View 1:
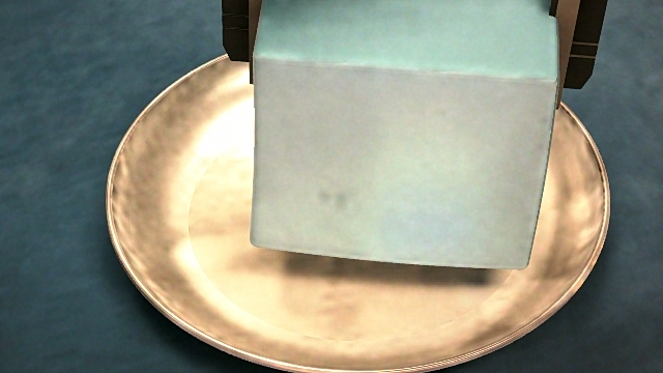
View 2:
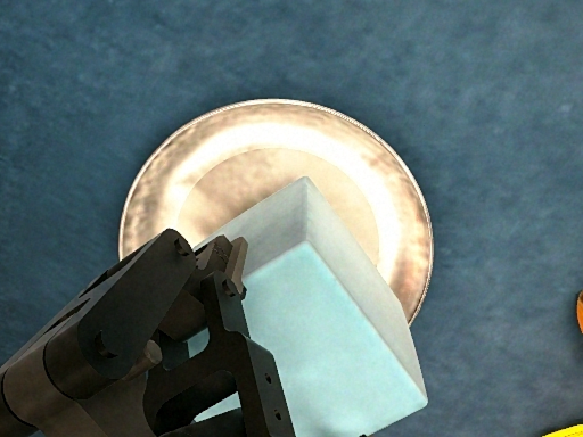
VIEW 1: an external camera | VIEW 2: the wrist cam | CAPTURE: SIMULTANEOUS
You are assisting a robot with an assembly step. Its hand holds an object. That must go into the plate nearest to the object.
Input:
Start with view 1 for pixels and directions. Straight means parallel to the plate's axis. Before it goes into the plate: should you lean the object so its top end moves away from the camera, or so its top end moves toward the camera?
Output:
away

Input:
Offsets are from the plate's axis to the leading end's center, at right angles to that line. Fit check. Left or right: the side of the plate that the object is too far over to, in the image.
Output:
Right

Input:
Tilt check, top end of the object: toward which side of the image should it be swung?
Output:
Left

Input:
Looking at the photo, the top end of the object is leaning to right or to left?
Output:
right

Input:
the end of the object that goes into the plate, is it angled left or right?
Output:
left
